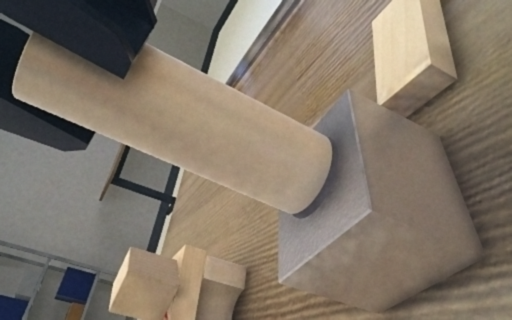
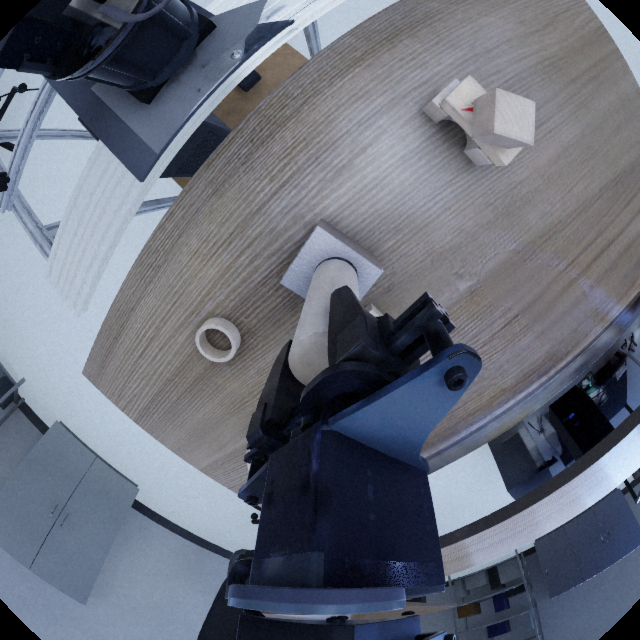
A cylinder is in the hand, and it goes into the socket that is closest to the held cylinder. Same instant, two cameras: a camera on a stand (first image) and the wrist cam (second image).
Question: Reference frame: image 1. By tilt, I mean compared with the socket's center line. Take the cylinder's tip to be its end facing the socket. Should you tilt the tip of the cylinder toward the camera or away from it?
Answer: toward

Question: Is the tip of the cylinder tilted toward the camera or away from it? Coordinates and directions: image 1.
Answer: away

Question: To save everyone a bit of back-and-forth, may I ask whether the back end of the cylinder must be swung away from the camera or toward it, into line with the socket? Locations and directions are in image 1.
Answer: Away

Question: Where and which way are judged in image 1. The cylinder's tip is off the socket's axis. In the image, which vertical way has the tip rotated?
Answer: Down

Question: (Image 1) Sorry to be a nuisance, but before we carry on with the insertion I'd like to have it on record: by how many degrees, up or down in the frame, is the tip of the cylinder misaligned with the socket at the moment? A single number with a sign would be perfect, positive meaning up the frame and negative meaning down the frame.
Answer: -3°

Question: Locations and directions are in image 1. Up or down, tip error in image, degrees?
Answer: Down 3°
